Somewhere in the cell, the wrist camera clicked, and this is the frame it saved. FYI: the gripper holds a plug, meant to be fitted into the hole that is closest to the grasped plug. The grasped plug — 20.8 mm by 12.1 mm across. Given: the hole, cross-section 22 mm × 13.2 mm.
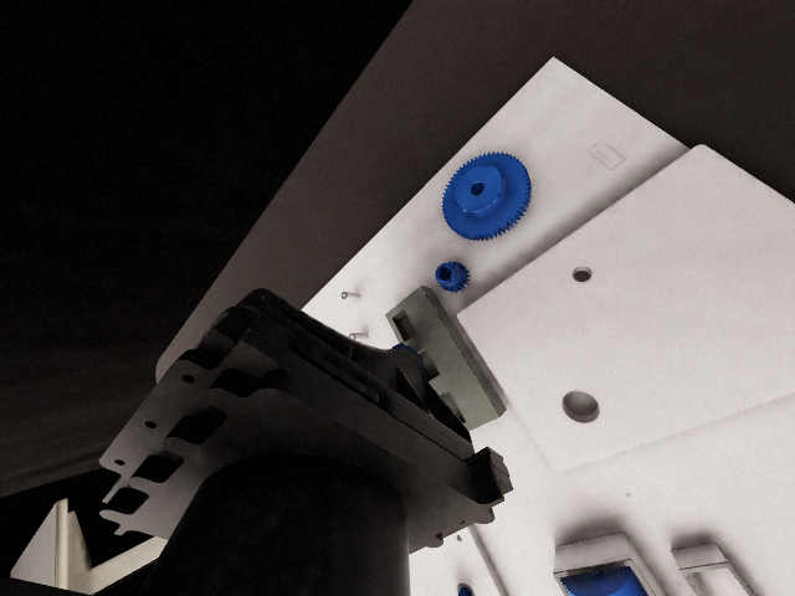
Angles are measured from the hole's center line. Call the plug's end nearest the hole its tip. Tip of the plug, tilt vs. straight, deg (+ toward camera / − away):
-9°
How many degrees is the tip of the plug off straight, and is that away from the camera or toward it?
9°, away from the camera
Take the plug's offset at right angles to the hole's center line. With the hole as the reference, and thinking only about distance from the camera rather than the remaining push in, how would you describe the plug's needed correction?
Closer to the camera
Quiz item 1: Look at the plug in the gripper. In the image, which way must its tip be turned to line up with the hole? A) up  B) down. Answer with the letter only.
B
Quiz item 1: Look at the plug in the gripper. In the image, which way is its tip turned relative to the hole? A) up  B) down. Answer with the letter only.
A
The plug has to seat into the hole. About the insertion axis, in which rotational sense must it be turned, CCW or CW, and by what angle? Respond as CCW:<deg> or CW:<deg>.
CW:14
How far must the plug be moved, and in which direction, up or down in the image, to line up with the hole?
8.3 mm down
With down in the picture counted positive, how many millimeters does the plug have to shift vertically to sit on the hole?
8.3 mm
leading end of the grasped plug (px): [412, 355]
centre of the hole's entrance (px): [425, 364]
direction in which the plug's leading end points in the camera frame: [0.39, -0.03, 0.92]
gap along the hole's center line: 5.7 mm
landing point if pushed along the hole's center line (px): [416, 354]
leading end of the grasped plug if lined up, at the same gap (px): [421, 365]
